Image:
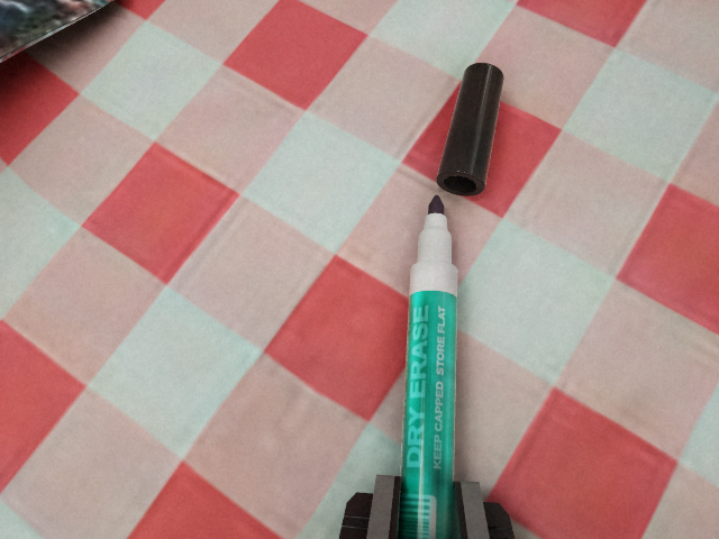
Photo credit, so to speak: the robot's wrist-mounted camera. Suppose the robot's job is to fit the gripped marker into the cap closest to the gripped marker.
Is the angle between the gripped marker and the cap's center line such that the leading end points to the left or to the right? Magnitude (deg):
Left, 10°
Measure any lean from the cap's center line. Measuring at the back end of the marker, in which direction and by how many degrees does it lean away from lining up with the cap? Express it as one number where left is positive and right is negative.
-10°
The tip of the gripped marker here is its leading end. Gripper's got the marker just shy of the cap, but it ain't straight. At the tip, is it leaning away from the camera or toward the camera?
Away
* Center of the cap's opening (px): (460, 184)
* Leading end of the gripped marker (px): (436, 195)
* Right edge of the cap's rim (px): (476, 188)
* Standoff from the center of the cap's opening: 5.4 mm
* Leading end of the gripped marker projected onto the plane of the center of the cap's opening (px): (440, 181)
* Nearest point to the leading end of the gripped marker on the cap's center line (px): (456, 199)
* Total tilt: 10°
